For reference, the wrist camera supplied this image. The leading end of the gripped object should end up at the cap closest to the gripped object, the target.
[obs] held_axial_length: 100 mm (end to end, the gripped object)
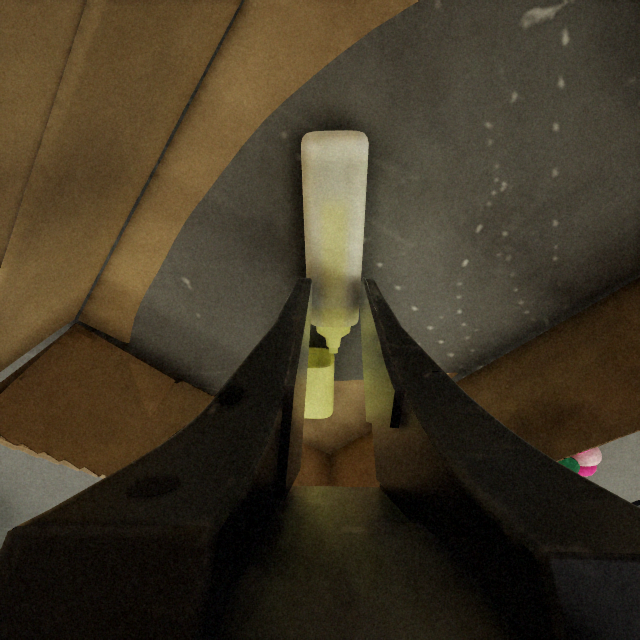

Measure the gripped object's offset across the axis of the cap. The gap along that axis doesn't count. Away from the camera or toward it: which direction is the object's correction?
Toward the camera.
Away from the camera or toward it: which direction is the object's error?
Away from the camera.
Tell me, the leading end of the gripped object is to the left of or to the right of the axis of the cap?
right
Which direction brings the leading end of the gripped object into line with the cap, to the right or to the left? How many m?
left, 0.0113 m
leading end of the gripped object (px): (333, 352)
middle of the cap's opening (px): (311, 357)
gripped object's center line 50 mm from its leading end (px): (333, 266)
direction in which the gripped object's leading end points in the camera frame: [0.02, 0.79, 0.61]
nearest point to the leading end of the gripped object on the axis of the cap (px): (311, 354)
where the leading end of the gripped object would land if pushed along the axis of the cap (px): (333, 355)
